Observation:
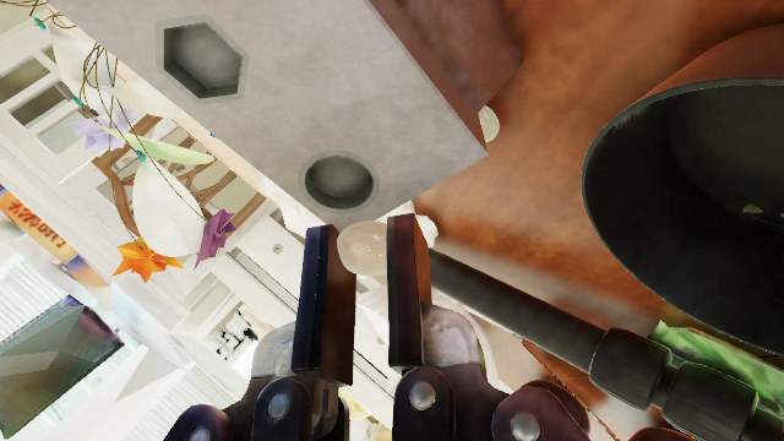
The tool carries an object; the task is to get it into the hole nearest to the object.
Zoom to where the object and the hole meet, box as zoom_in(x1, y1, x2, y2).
zoom_in(240, 60, 510, 330)
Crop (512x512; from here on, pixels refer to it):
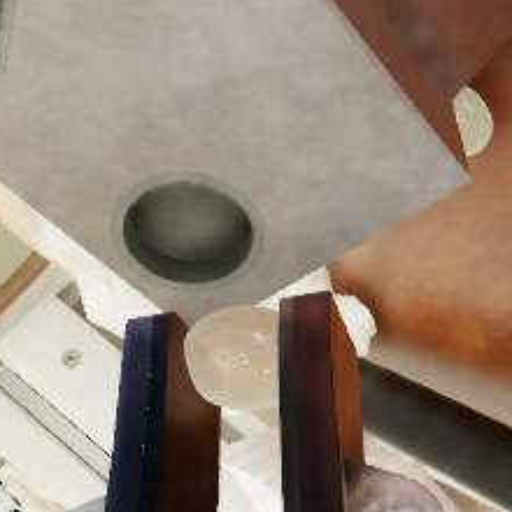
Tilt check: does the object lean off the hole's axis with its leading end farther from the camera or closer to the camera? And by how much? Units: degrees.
8.0 degrees closer
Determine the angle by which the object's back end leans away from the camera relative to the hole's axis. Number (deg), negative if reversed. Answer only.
8.0
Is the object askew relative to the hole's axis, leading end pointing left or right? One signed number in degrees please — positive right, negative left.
-1.5
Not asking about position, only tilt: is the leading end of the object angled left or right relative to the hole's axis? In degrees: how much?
1.5 degrees left
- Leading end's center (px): (249, 335)
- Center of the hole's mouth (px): (188, 235)
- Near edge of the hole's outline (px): (192, 182)
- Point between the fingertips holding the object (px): (248, 336)
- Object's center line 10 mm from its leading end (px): (246, 393)
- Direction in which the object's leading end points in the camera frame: [0.01, -0.79, 0.61]
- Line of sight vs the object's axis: 54.5 degrees
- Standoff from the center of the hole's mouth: 21 mm
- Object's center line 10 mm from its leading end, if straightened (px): (246, 387)
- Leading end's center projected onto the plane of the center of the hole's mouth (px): (256, 245)
